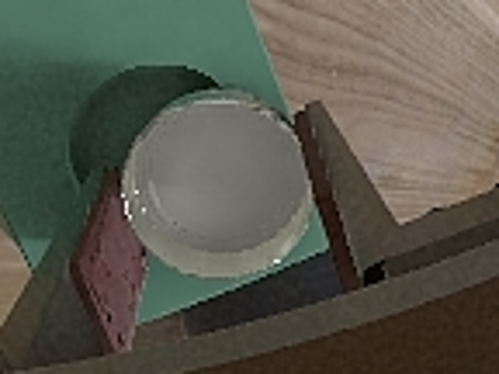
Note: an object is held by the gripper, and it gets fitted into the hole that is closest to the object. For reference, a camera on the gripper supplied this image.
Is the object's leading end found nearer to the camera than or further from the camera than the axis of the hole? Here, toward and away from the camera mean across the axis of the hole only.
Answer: Further

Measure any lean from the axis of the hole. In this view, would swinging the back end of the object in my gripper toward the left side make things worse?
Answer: Yes

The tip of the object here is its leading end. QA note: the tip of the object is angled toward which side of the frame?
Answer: Right
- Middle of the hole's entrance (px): (159, 154)
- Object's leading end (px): (220, 173)
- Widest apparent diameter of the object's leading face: 175 px
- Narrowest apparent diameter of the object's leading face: 164 px
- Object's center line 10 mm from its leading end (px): (218, 187)
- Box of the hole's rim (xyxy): [66, 64, 251, 238]
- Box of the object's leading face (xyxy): [133, 87, 308, 252]
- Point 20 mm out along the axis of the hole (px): (167, 185)
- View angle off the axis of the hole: 18°
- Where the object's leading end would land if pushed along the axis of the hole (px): (217, 165)
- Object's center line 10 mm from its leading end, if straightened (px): (228, 188)
